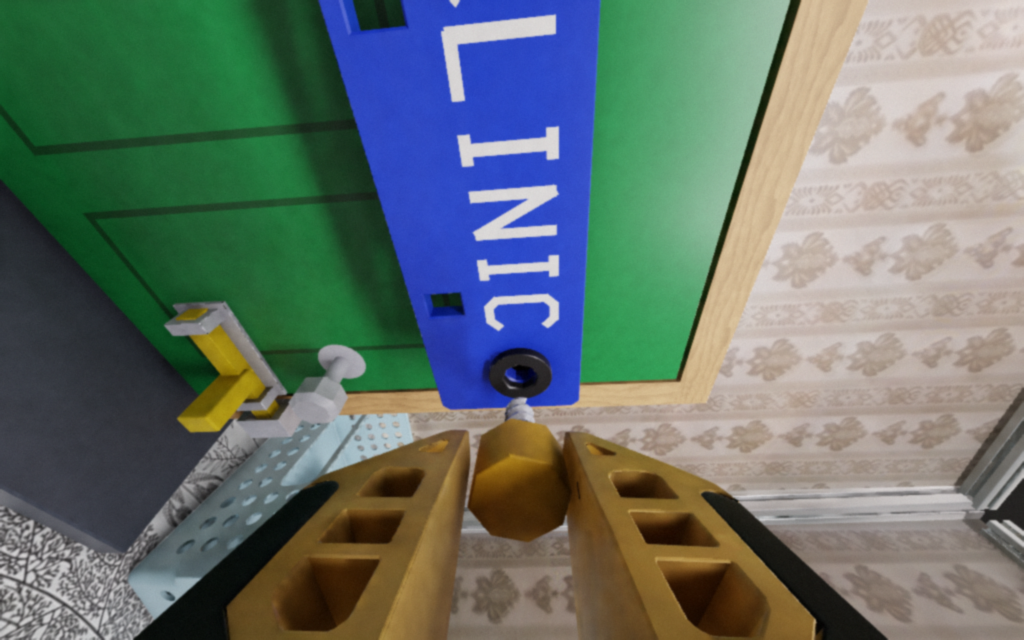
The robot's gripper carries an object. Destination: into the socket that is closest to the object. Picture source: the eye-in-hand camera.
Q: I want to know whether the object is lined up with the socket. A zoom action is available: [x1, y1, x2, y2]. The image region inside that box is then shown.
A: [410, 350, 610, 550]
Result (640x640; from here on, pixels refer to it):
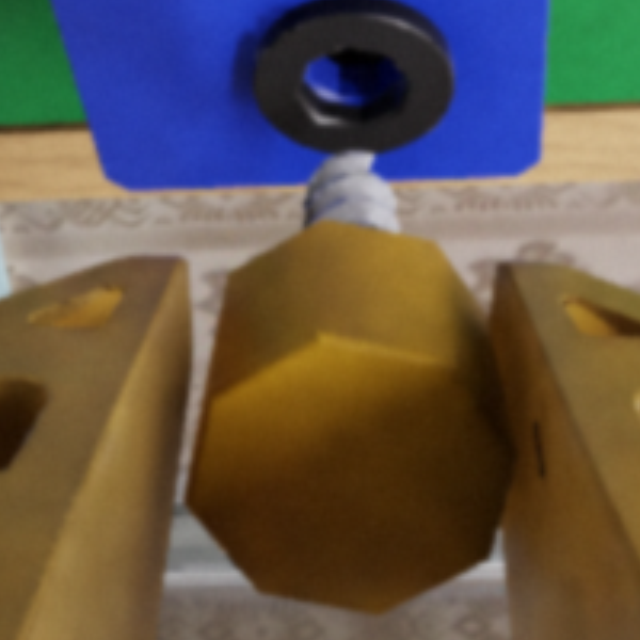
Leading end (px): (349, 185)
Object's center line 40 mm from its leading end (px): (350, 438)
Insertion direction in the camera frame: [0.02, -0.59, 0.81]
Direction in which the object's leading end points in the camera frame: [0.02, -0.25, 0.97]
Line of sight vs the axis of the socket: 46°
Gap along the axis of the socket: 9.3 mm
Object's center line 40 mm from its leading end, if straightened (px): (349, 561)
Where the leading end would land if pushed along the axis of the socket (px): (349, 124)

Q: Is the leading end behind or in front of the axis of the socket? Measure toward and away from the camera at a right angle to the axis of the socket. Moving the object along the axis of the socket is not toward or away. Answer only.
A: Behind

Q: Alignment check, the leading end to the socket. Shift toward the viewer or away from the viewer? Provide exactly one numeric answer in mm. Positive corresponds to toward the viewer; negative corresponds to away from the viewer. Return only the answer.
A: +5.9

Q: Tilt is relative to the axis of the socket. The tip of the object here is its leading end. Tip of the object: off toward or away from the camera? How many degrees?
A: Away, 22°

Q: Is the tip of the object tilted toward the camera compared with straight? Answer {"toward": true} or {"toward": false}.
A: {"toward": false}
